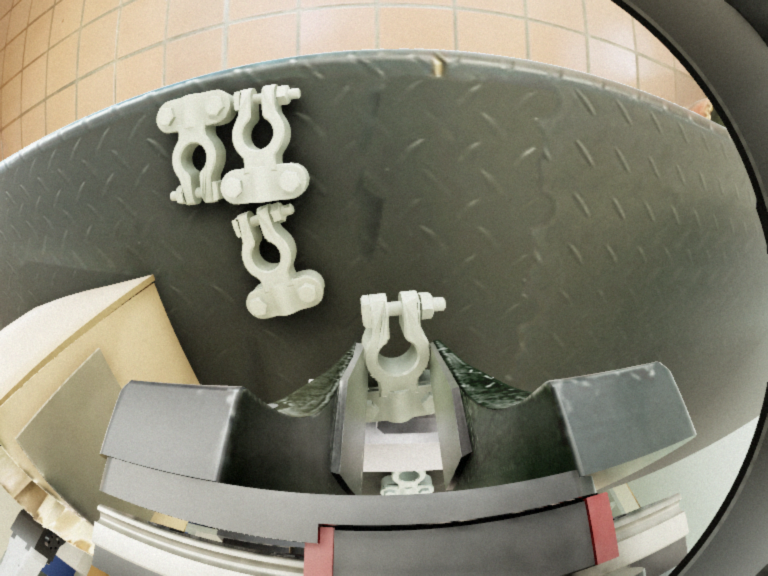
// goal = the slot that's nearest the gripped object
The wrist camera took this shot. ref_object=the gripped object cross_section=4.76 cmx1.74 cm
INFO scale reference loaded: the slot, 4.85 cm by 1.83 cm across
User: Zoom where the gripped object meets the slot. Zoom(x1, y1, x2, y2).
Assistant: zoom(290, 250, 530, 490)
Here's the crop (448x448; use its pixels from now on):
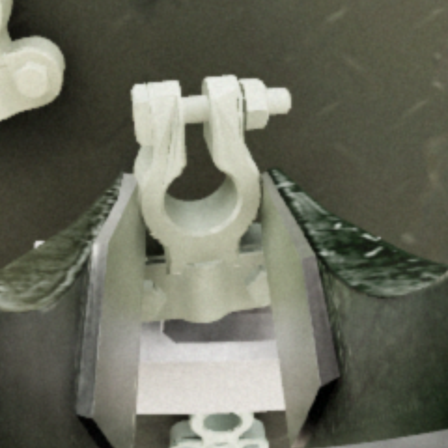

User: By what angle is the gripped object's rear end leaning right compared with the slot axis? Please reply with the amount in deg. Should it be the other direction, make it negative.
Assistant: -8

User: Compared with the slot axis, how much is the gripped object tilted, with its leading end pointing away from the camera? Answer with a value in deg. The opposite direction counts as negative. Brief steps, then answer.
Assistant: If it were straight, the gripped object would be seen about 31° from end-on
It's seen about 48° from end-on
Its rear end leans 48 - 31 = 17° away from the camera, so its leading end points toward the camera
Answer: -17

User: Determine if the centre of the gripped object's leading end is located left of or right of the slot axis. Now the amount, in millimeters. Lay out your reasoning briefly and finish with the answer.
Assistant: Leading end at [202, 302], slot at [251, 311]
Gap along the axis ≈ 4.7 mm
Pushed straight in, it lands at [201, 311]
Its miss has a component of 50.1 px left
Scale that way ≈ 3.74 px/mm
Offset = 50.1 / 3.74 = 13.4 mm
Answer: Left, 13.4 mm

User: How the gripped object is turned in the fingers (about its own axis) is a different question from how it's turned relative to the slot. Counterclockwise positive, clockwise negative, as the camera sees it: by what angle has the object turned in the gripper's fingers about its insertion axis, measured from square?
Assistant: 7°

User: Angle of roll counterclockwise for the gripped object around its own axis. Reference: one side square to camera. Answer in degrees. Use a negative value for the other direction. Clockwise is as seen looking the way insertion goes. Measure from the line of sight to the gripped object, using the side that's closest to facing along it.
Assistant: +7

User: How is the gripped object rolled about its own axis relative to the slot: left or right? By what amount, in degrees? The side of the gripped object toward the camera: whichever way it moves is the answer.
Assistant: Right, 6 deg
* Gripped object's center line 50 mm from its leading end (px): [195, 131]
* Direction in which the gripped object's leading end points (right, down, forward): [0.05, 0.94, 0.34]
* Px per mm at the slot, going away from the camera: 3.1
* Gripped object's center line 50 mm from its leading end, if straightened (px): [216, 175]
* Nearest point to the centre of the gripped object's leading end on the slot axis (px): [254, 302]
